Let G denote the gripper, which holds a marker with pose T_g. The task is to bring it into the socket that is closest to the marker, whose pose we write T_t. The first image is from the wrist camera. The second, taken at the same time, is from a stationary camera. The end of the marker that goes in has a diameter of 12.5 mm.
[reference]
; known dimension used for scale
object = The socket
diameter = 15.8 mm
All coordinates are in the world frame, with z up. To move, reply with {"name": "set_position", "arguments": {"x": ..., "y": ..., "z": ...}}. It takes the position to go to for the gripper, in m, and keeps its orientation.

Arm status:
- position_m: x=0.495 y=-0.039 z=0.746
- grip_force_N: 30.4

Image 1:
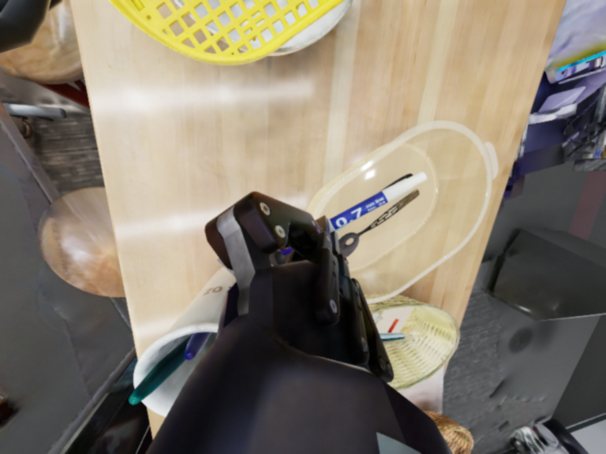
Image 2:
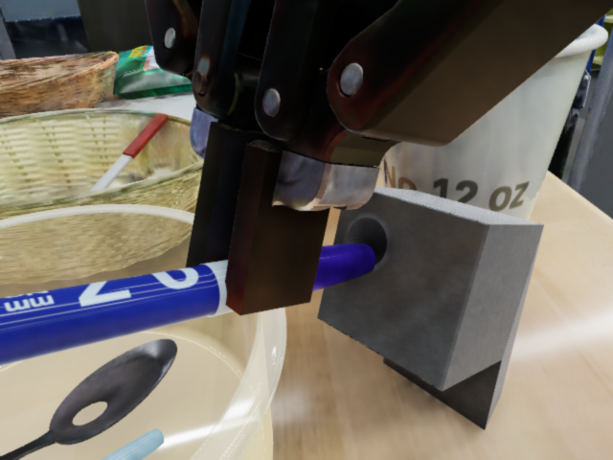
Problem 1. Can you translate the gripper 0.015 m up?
{"name": "set_position", "arguments": {"x": 0.495, "y": -0.039, "z": 0.761}}

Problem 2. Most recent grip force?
30.4 N
